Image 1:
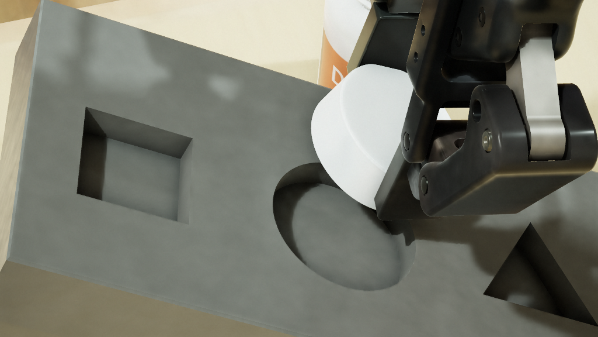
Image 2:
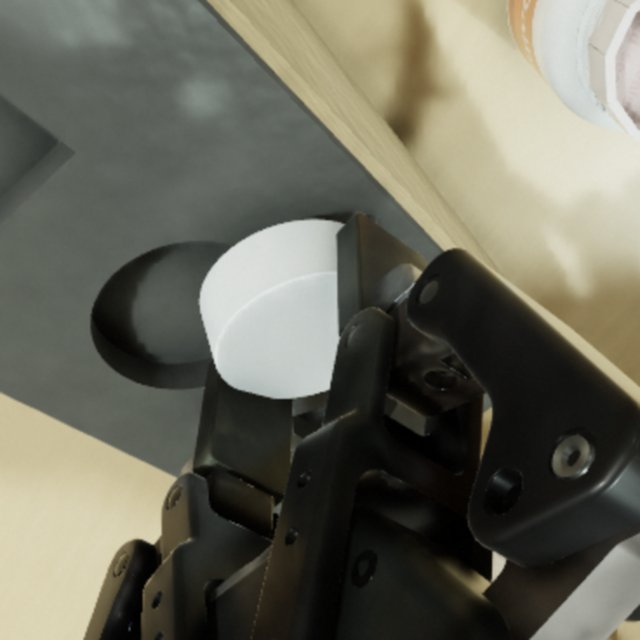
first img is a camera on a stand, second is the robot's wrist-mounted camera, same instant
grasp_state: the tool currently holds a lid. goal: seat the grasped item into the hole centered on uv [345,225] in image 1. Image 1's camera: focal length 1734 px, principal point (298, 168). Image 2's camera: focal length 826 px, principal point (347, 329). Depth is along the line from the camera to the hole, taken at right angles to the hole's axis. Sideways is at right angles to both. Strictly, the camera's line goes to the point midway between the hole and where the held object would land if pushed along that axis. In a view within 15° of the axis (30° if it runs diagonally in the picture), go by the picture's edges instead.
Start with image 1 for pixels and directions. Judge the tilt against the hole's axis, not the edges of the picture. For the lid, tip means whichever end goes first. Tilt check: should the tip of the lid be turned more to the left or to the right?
right

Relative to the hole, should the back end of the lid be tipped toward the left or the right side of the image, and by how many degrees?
Toward the left side, 9 degrees

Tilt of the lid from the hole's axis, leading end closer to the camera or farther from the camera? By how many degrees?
0 degrees

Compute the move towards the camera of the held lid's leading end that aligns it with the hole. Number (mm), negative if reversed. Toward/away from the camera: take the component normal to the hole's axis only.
+25.6

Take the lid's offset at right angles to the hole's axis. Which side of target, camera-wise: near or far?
Far.
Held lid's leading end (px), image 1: (370, 151)
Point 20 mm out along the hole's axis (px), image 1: (374, 184)
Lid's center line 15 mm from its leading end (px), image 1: (398, 126)
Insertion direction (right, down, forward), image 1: [-0.41, 0.61, 0.68]
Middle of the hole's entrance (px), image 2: (191, 320)
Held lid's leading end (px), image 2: (292, 288)
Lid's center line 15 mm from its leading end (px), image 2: (309, 335)
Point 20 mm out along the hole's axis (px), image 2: (204, 376)
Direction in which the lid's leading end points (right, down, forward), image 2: [-0.30, -0.75, 0.59]
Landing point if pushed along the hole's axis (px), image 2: (284, 269)
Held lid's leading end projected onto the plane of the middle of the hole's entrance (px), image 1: (360, 166)
